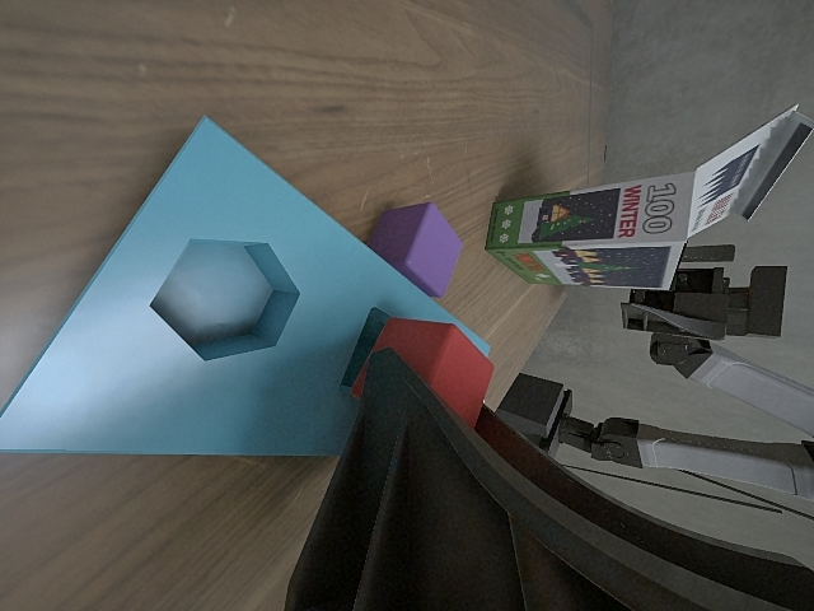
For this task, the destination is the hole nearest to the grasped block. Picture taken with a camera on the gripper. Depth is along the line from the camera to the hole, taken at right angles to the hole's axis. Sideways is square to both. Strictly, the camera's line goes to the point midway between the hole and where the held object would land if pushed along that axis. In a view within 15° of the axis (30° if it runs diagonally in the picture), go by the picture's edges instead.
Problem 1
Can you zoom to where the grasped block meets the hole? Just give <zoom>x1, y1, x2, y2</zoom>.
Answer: <zoom>300, 270, 510, 480</zoom>
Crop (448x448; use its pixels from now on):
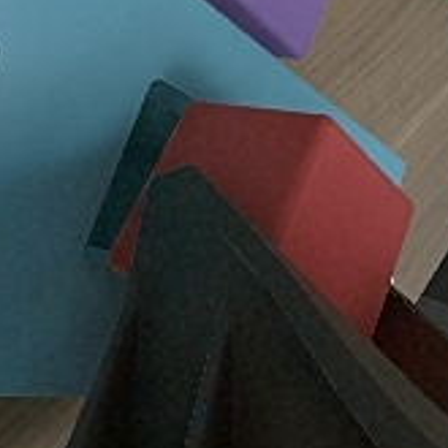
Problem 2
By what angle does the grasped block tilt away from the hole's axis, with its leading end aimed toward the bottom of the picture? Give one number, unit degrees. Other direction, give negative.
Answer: 1
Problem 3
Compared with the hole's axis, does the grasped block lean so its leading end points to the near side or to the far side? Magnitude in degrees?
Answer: Far side, 5°
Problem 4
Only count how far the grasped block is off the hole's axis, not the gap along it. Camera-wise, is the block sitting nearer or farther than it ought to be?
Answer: farther
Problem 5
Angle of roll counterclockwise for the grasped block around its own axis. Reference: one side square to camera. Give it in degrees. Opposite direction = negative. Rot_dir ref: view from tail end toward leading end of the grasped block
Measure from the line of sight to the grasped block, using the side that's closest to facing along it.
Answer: -12
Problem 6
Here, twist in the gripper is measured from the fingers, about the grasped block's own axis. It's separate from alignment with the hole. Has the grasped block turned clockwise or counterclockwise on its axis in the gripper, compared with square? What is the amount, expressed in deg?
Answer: Clockwise, 9°
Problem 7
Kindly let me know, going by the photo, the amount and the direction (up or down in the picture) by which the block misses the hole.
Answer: Down, 3 mm
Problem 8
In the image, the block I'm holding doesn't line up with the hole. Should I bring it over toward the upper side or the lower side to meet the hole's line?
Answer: upper
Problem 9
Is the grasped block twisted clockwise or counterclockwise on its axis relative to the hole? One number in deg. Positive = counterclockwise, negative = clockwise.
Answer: -9
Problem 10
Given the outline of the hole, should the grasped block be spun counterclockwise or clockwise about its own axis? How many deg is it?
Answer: Counterclockwise, 9°
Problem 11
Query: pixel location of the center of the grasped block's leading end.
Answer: (203, 212)
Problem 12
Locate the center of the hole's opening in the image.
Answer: (180, 189)
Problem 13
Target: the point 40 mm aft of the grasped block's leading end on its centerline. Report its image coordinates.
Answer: (340, 256)
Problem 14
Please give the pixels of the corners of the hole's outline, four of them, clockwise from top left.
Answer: (153, 75), (256, 136), (203, 288), (79, 260)
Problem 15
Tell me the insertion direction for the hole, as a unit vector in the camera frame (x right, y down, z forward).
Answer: [-0.74, -0.10, 0.66]
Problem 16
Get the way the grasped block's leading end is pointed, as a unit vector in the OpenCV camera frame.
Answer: [-0.69, -0.04, 0.72]
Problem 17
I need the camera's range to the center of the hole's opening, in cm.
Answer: 14.4 cm
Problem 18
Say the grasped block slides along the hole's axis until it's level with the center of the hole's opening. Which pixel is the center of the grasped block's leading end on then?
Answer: (190, 207)
